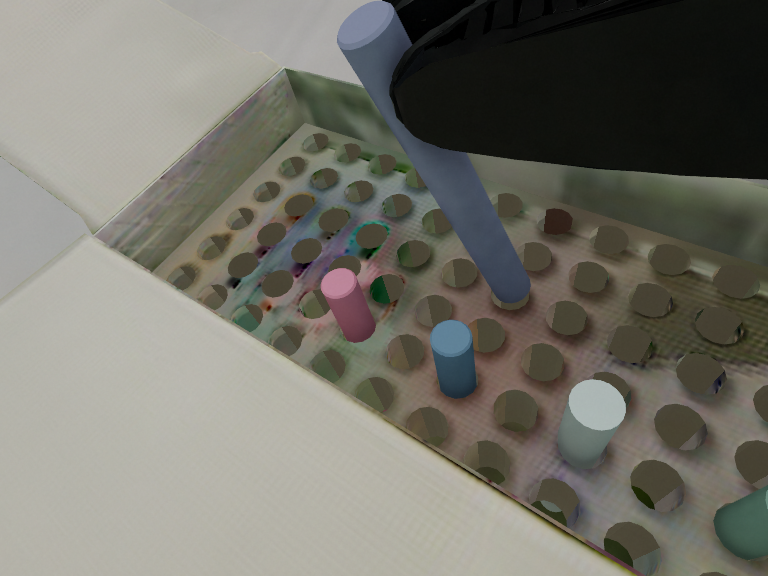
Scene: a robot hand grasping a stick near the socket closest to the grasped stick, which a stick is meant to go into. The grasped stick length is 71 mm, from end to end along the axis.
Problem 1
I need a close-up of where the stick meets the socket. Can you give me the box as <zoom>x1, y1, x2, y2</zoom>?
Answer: <zoom>430, 170, 610, 350</zoom>
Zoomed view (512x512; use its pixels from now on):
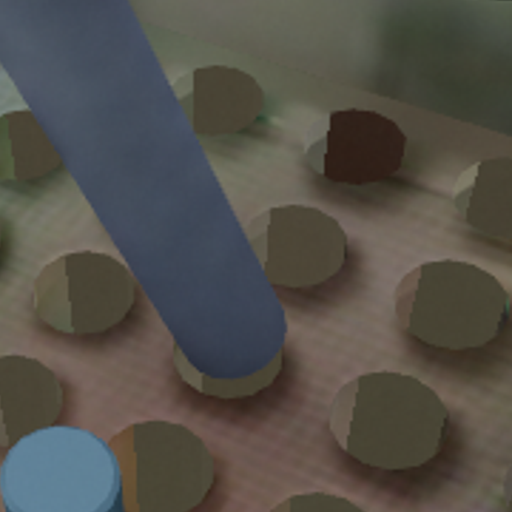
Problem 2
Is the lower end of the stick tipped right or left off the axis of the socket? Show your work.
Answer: Lower end at [232, 331]
30 mm back along its center line: [115, 123]
If it were straight, that would be at [246, 67]
The difference has a component of 127.4 px left
At about 15.93 px/mm, that's 127.4 / 15.93 = 8.0 mm
Its rear end leans asin(8.0 / 30) = 15° that way, so its lower end points right
=> right
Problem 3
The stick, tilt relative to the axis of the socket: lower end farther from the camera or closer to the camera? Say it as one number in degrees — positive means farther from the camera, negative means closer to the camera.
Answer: 7
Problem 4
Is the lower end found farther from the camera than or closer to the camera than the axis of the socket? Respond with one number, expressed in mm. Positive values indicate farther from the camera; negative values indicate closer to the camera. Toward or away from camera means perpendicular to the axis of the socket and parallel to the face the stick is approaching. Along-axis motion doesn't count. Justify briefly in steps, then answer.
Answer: Lower end at [232, 331], socket at [227, 352]
Gap along the axis ≈ 2.4 mm
Pushed straight in, it lands at [232, 348]
Its miss has a component of 4.2 px farther from the camera
Scale that way ≈ 10.09 px/mm
Offset = 4.2 / 10.09 = 0.4 mm
=> 0.4
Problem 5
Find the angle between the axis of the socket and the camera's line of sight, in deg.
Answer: 33
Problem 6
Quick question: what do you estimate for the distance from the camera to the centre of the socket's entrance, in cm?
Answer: 11.8 cm
